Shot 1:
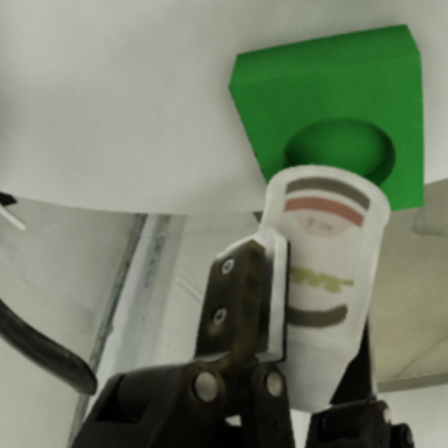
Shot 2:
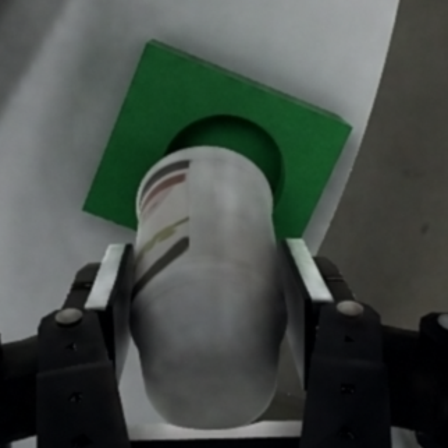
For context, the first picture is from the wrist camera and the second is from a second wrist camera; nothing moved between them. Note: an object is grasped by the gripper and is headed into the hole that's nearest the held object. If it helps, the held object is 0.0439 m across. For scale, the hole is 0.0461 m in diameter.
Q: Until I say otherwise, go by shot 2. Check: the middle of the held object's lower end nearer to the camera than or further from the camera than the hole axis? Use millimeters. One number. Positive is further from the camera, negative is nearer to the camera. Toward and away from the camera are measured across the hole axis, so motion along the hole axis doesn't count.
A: 1.3
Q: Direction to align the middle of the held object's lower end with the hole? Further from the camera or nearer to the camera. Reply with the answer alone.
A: nearer
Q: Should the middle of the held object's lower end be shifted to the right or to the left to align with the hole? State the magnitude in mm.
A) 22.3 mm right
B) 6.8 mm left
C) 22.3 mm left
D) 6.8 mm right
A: D
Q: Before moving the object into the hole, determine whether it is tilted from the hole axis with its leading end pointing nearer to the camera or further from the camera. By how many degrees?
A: 16 deg nearer
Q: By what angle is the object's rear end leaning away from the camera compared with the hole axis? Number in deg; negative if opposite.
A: 16
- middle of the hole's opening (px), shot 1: (338,162)
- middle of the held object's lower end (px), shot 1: (328,201)
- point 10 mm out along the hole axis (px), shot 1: (340,180)
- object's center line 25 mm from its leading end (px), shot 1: (313,265)
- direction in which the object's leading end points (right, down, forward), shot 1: [0.26, -0.78, 0.57]
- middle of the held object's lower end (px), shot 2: (204,203)
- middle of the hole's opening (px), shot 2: (222,176)
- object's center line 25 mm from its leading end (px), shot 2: (206,254)
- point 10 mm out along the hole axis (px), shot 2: (223,184)
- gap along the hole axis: 24.1 mm
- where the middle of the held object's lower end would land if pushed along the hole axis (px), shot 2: (204,180)
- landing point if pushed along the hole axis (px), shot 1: (326,154)
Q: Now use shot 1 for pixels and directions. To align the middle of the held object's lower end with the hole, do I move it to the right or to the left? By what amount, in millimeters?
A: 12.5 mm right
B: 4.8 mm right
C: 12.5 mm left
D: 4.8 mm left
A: B
